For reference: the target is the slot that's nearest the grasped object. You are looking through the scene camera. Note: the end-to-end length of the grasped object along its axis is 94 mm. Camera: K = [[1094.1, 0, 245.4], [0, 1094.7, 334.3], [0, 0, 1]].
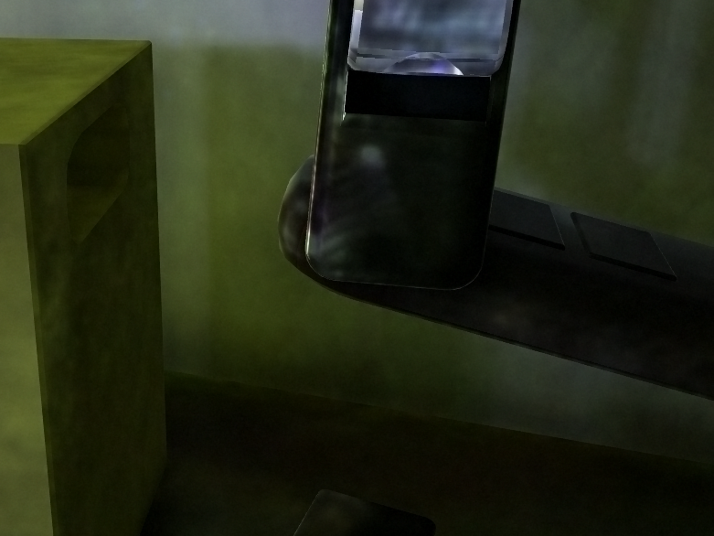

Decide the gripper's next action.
Tilt the grasped object's tail end 13.3° up in the image and 3.7° towards the camera, pivoting on its leading end. Shift the grasped object 3.6 mm up in the image and 9.0 mm away from the camera. Then slide it straight in.
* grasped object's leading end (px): (283, 198)
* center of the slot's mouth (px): (101, 166)
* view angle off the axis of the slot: 75.3°
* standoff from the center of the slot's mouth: 29.1 mm
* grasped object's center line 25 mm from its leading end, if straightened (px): (461, 204)
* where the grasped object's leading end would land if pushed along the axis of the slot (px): (85, 190)
